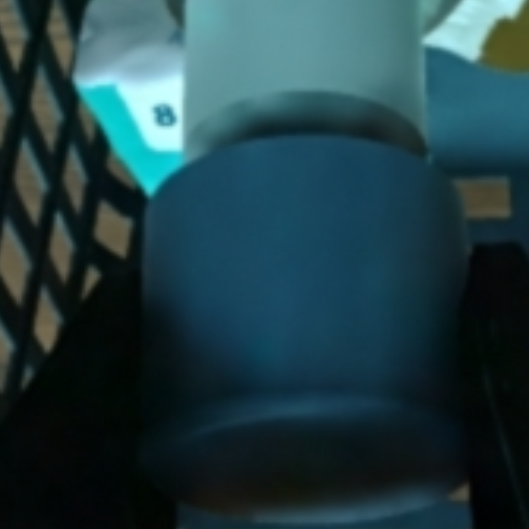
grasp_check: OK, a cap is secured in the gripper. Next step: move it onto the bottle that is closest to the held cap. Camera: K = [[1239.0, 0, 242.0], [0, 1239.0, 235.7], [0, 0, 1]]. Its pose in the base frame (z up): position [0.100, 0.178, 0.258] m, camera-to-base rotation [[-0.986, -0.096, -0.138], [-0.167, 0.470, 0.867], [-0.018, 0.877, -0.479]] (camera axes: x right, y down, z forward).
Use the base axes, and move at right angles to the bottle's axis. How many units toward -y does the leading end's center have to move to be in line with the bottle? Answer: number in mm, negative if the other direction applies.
-3

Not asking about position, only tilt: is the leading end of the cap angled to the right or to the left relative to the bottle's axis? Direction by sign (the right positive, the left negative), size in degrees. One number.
-1

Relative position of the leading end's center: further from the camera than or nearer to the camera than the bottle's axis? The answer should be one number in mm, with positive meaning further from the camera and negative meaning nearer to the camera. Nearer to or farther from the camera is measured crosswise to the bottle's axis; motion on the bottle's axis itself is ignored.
-3

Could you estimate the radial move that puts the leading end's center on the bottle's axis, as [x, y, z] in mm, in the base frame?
[-0.8, 3.1, 0.0]

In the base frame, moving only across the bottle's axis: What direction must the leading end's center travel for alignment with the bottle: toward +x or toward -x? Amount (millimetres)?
1 mm -x

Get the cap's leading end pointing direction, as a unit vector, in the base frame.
[0.01, 0.02, -1.00]
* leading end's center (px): (304, 225)
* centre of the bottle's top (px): (304, 169)
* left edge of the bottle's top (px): (180, 170)
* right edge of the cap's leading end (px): (464, 222)
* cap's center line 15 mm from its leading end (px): (307, 362)
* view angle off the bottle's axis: 58 deg
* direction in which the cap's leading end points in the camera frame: [0.00, -0.87, 0.50]
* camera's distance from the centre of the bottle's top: 13.2 cm
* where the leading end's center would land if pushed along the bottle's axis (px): (303, 153)
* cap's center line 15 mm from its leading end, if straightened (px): (304, 363)
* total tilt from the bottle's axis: 2 deg
